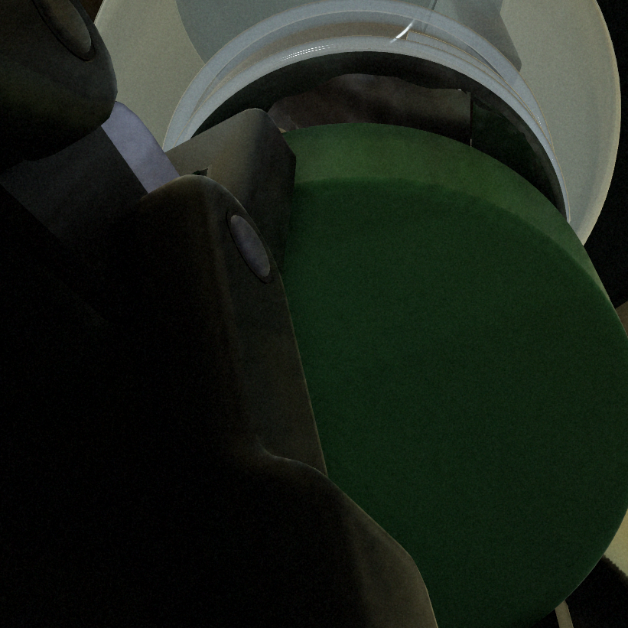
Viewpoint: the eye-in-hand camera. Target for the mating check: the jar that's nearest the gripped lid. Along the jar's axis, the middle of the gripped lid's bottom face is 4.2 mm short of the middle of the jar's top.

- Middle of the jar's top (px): (368,254)
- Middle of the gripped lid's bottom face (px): (356,369)
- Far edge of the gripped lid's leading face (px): (373,581)
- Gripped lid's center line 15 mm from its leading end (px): (360,438)
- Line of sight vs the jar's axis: 27°
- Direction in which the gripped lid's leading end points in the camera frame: [-0.08, -0.32, 0.94]
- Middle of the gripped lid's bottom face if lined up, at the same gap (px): (369,271)
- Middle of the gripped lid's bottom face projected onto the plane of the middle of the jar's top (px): (354,350)
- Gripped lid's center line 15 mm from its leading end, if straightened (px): (361,447)
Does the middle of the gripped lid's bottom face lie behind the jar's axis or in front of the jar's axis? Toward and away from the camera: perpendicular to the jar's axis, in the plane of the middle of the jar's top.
Behind
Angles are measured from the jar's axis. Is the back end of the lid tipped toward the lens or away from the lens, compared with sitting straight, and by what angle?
Toward the lens, 4°
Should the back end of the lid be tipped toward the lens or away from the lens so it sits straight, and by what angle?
Away from the lens, 4°
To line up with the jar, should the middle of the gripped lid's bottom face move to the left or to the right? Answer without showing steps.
Right
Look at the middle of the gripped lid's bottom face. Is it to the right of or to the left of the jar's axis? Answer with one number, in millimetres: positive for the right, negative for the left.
-2.4
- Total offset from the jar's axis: 13.0 mm
